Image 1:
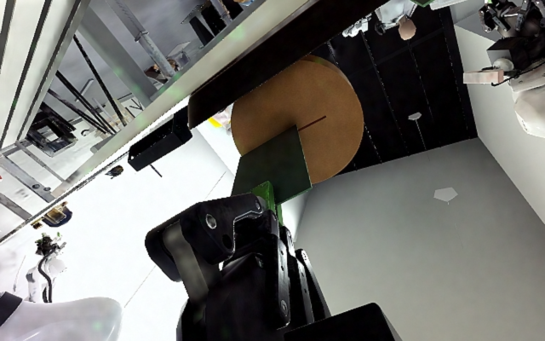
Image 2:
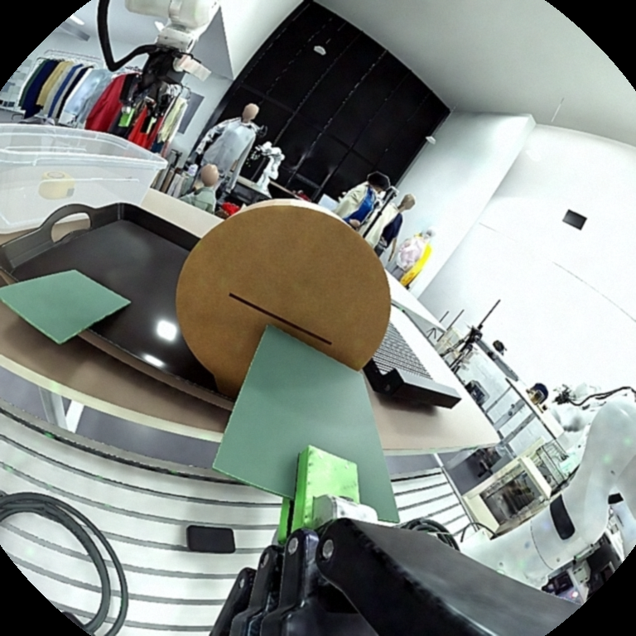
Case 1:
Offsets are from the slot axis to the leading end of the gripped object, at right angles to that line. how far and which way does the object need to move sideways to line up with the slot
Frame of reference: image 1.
26.7 mm right
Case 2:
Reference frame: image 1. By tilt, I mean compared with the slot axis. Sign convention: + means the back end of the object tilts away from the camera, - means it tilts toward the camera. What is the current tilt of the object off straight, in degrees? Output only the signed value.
-3
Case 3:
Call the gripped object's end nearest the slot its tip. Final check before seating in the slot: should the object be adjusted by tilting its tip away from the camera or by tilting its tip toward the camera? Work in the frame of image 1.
It should be adjusted by tilting its tip 3° toward the camera.
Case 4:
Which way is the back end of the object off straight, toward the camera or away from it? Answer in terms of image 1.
Toward the camera, by 3°.
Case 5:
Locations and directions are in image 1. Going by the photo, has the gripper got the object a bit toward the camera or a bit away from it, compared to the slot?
A bit away from the camera, 19.1 mm.
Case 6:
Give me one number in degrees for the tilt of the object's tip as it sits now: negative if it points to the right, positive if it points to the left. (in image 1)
+9°
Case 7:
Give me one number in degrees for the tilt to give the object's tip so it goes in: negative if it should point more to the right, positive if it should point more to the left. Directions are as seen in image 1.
-9°
